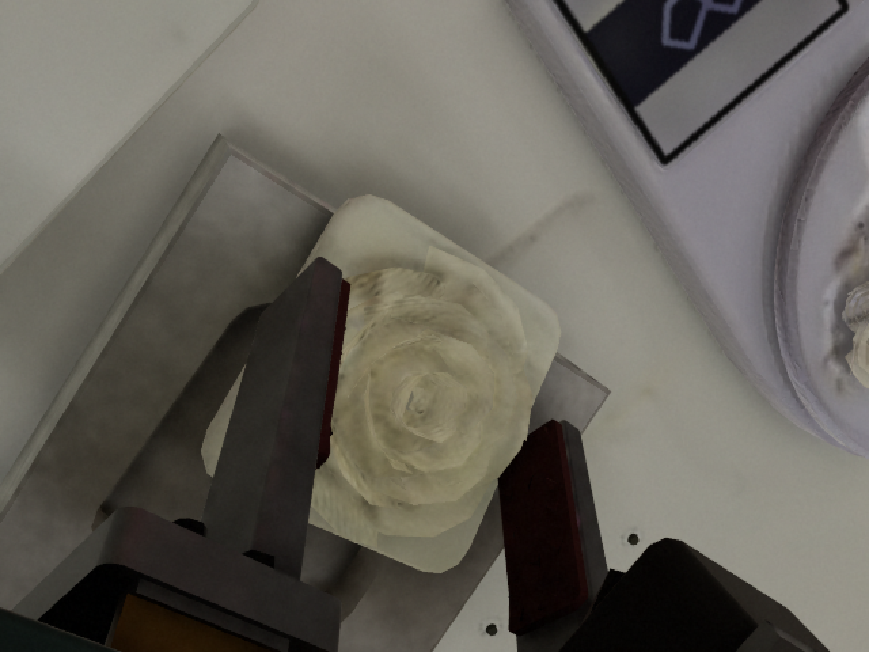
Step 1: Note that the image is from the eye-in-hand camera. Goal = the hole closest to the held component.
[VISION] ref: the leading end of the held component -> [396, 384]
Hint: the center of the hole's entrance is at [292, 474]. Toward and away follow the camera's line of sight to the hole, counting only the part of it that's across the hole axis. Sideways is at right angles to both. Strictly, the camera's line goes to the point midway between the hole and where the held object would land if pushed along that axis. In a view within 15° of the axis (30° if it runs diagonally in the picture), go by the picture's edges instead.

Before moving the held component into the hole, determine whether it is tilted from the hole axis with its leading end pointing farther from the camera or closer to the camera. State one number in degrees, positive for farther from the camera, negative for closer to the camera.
8
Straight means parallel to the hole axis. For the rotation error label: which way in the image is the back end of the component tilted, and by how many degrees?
Right, 16°
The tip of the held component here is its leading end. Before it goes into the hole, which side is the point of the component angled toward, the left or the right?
It's angled toward the left.
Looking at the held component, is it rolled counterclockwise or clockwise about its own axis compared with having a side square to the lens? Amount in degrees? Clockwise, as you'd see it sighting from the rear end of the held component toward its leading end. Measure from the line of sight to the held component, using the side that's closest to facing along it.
Clockwise, 15°
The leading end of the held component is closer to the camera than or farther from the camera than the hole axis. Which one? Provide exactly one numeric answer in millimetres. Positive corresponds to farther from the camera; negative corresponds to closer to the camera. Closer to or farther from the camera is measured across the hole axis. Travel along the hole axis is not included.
-16
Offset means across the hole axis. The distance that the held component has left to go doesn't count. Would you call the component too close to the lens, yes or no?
Yes
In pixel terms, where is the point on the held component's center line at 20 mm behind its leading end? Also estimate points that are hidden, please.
[444, 394]
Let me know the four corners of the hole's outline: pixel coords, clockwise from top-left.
[244, 277], [485, 415], [332, 640], [77, 541]
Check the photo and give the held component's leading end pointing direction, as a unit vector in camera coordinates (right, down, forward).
[-0.48, -0.03, 0.88]
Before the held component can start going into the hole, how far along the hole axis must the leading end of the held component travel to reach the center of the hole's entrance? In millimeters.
16 mm
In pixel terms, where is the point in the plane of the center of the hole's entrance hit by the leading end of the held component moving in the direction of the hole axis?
[377, 359]
